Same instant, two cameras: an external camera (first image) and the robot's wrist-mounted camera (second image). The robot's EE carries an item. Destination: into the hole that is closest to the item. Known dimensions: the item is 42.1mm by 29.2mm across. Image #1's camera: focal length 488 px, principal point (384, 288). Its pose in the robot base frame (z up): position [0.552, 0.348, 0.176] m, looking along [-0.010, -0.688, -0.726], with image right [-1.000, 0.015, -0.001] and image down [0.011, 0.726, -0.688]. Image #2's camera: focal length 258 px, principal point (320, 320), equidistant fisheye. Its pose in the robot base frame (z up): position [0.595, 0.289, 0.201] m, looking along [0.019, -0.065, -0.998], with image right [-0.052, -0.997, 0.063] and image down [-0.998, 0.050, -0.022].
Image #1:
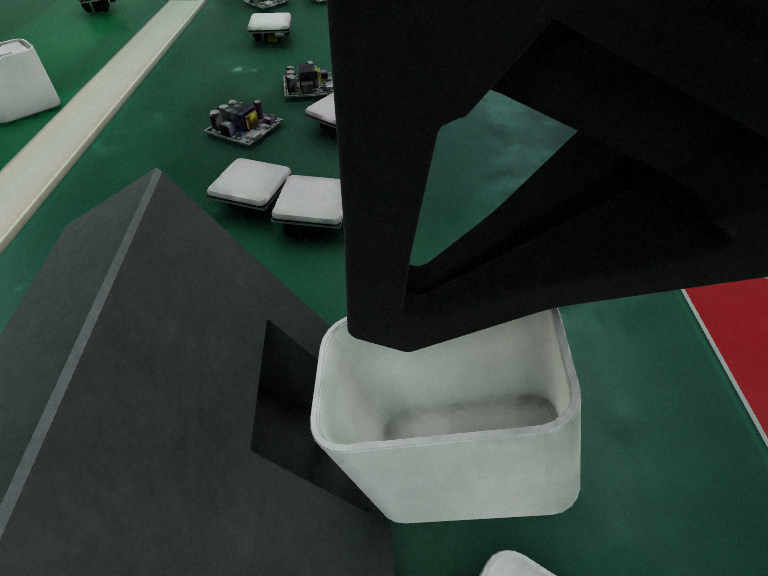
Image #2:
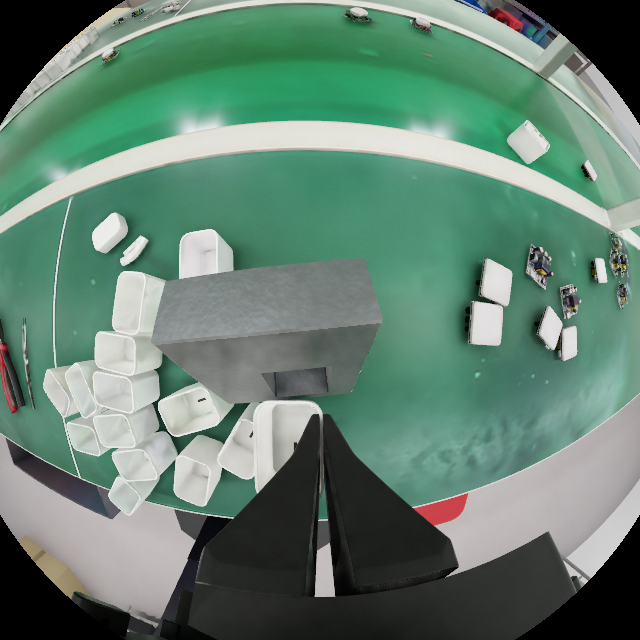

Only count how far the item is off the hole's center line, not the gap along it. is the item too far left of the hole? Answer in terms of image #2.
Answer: yes
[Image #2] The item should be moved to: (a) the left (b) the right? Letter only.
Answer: b
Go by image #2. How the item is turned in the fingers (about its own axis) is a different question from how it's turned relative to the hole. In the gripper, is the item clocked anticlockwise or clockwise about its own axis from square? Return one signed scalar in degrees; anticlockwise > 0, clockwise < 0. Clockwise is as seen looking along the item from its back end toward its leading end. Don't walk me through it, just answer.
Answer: 0
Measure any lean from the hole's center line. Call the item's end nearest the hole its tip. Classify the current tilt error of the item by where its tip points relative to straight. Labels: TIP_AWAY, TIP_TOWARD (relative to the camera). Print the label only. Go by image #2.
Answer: TIP_TOWARD
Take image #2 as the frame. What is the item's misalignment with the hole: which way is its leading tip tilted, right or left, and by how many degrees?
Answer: Right, 5 degrees
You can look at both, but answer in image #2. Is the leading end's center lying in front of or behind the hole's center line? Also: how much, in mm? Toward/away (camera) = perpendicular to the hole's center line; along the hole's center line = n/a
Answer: In front, 0.1 mm
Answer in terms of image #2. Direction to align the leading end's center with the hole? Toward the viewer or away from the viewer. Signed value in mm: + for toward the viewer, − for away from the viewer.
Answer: -0.1
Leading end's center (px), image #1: (351, 428)
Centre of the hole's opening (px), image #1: (322, 420)
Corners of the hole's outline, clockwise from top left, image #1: (267, 318), (368, 401), (374, 516), (249, 450)
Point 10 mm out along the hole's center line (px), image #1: (359, 407)
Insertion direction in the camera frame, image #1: [-0.87, 0.38, 0.32]
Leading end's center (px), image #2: (291, 400)
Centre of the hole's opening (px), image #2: (299, 384)
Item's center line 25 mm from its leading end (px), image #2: (292, 450)
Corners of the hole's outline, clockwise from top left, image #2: (260, 373), (332, 366), (328, 392), (276, 397)
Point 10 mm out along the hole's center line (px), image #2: (301, 403)
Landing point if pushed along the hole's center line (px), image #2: (290, 385)
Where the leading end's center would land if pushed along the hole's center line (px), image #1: (321, 438)
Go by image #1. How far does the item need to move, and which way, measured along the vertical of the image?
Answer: 3.7 mm toward the top
